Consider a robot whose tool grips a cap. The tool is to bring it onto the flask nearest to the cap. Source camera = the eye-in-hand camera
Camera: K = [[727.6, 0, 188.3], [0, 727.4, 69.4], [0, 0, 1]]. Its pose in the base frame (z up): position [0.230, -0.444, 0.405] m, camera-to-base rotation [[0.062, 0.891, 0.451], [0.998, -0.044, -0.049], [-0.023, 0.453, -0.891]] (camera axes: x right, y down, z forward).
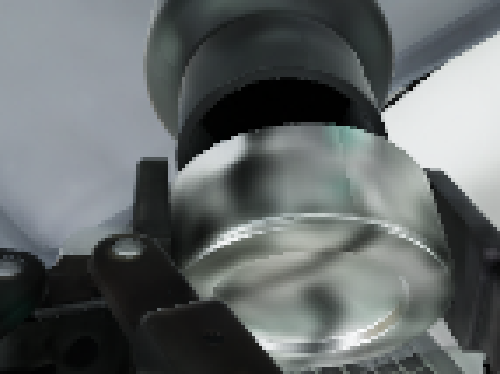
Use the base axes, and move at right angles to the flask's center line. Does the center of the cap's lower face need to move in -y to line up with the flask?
yes
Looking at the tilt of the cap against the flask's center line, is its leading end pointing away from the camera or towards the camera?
towards
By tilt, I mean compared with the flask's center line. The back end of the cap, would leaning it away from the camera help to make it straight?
No
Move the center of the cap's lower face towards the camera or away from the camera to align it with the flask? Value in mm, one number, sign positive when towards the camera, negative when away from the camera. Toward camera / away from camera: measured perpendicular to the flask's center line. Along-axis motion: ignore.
+5
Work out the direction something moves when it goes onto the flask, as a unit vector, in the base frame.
[0.00, 0.00, -1.00]
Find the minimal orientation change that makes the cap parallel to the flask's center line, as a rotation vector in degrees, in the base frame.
[0, -16, 0]
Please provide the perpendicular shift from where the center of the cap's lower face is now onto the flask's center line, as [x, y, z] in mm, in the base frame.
[-4.4, -1.6, 0.0]
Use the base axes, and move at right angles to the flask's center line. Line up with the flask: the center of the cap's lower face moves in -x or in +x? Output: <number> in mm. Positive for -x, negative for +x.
+4
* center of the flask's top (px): [282, 161]
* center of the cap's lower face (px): [295, 210]
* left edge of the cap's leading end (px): [166, 225]
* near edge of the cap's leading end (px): [279, 123]
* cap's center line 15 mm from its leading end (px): [303, 271]
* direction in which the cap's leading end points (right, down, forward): [0.00, -0.68, 0.73]
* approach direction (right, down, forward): [0.02, -0.45, 0.89]
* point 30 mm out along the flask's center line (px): [296, 249]
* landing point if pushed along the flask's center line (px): [289, 177]
